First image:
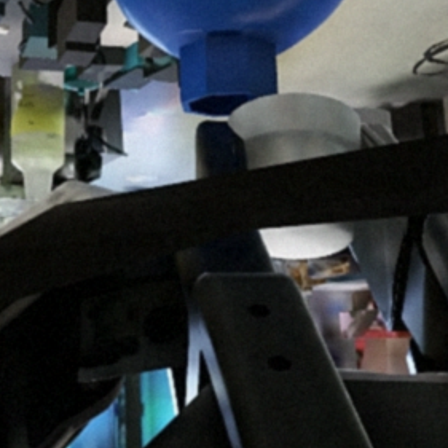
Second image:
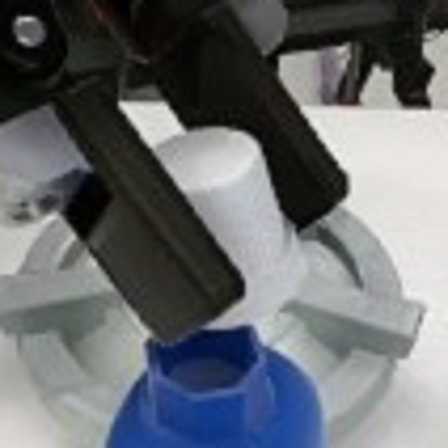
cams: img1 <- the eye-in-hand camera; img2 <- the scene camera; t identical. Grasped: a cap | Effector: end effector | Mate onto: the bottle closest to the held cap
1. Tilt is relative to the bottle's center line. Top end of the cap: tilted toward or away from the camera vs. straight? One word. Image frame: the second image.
away

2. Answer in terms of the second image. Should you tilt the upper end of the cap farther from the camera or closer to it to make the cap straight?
closer

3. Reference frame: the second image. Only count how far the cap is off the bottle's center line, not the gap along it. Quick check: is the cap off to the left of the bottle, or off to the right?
It's off to the right.

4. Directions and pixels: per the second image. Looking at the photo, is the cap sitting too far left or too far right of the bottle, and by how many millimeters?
Too far right, 4.0 mm

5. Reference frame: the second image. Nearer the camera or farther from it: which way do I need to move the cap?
Nearer the camera.

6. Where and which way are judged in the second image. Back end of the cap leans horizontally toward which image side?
Left

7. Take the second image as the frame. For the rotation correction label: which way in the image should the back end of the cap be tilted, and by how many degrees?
Right, 13°

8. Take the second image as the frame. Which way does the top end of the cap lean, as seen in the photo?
Left
